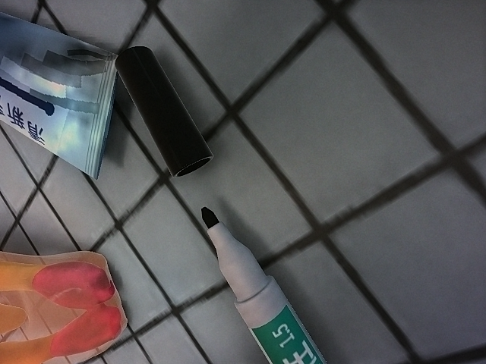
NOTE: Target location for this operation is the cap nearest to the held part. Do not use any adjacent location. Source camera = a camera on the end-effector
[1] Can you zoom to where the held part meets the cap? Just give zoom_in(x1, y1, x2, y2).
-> zoom_in(100, 150, 250, 300)
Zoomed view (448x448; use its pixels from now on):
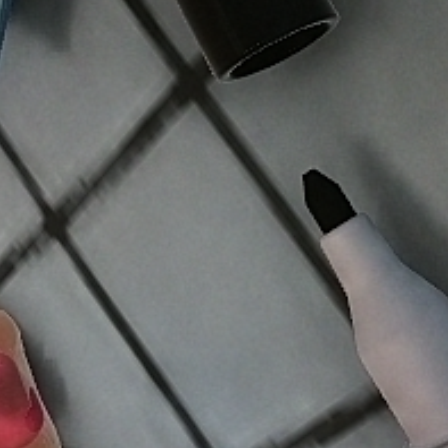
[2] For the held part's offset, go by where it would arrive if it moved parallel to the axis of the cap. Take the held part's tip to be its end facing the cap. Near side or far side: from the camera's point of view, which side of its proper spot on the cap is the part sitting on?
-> Far side
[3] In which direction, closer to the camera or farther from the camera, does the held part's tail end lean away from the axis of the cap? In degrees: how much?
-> 3° closer
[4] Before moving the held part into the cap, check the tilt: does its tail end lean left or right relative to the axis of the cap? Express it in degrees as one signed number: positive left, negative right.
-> -3
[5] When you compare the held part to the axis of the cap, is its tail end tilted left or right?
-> right
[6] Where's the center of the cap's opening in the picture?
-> [280, 51]
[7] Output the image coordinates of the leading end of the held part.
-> [308, 171]
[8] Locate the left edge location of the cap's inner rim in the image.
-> [231, 76]
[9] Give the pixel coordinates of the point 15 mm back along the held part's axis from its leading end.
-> [379, 286]
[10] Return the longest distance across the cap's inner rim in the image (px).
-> 110
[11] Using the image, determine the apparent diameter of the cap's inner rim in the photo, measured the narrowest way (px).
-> 18
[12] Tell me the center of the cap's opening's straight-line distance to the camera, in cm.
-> 8.7 cm
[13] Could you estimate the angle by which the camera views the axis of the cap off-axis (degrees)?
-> 80
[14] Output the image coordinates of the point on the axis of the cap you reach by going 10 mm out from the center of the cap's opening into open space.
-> [324, 130]
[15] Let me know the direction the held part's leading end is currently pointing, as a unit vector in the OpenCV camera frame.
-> [-0.53, -0.84, 0.08]
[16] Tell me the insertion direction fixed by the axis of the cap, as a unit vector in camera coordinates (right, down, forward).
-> [-0.49, -0.87, 0.03]
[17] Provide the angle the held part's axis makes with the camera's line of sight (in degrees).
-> 86
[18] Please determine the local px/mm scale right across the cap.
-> 9.2
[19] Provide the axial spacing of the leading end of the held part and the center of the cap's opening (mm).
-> 13.1
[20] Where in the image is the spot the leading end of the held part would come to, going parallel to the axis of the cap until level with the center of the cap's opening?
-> [251, 70]
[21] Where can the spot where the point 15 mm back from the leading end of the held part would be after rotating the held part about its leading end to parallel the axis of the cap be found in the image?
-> [373, 288]
